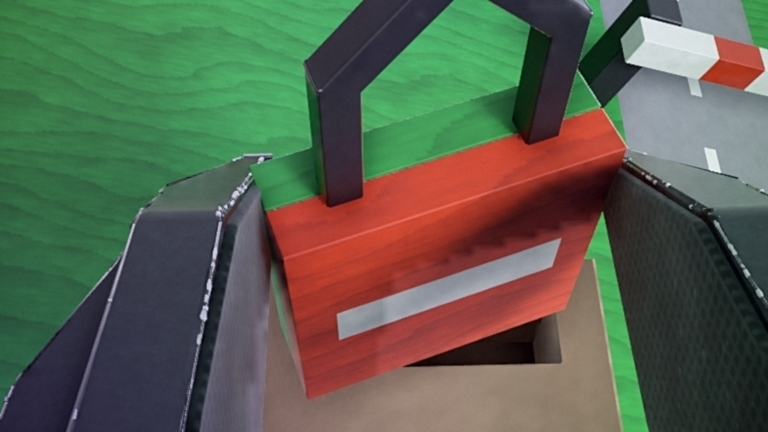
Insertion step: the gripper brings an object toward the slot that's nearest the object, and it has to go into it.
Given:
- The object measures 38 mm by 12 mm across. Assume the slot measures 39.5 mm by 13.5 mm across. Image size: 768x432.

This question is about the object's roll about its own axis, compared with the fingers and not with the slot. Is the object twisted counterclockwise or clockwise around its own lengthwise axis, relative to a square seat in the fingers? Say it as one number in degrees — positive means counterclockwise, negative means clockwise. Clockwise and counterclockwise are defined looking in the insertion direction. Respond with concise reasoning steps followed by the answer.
Across its leading end, its midline runs from (293, 361) to (547, 273)
Square in the fingers, that would run from (287, 319) to (560, 313)
So it's rolled about 19° counterclockwise
So: 19
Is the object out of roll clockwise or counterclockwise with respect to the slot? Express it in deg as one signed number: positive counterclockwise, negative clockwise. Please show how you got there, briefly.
Across its leading end, its midline runs from (293, 361) to (547, 273)
Matched to the slot, that would run from (287, 319) to (560, 313)
So it's rolled about 19° counterclockwise
So: 19
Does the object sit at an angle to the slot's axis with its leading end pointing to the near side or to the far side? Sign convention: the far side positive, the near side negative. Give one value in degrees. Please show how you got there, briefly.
If it were straight, the object would be seen about 25° from end-on
It's seen about 26° from end-on
Its rear end leans 26 - 25 = 1° to the far side, so its leading end points to the near side
So: -1
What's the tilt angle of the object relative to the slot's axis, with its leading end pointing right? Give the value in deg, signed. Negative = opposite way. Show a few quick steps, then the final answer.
Leading end at (424, 316)
50 mm back along its center line: (447, 80)
If it were straight, that would be at (448, 86)
The difference has a component of 1.9 px left
At about 10.82 px/mm, that's 1.9 / 10.82 = 0.2 mm
Its rear end leans asin(0.2 / 50) = 0° that way
So: 0
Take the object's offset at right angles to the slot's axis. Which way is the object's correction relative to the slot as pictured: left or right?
Right
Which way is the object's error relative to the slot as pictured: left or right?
Left
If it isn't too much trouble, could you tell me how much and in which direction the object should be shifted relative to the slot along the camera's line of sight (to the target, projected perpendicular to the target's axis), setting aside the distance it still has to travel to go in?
8.0 mm away from the camera
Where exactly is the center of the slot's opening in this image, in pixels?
(436, 327)
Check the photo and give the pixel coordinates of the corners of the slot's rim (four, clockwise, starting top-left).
(315, 292), (552, 287), (562, 363), (314, 369)
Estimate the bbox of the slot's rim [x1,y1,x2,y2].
[314, 287, 562, 369]
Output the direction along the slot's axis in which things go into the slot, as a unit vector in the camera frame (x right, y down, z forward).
[-0.01, 0.52, 0.86]
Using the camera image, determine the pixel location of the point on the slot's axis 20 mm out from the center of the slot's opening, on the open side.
(444, 269)
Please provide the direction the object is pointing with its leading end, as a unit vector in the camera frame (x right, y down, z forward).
[-0.01, 0.53, 0.85]
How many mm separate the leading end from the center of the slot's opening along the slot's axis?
20.8 mm
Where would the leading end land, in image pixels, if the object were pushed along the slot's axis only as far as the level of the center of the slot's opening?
(418, 372)
